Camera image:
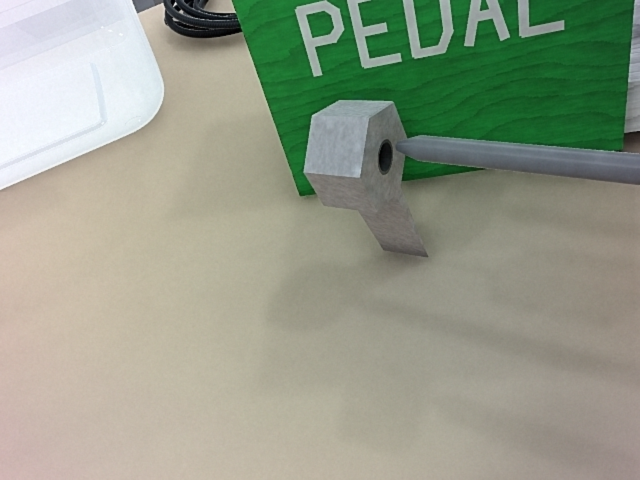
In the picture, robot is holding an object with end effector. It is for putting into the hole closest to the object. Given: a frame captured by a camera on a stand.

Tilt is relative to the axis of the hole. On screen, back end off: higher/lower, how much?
Lower, 1.7°

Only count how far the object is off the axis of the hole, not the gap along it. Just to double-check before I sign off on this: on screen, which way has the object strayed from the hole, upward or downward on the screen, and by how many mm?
Upward, 2.9 mm

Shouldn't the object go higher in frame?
No

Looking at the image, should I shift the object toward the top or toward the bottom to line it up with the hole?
Shift it toward the bottom of the image.

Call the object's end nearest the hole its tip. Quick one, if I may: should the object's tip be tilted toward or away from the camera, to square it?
Toward
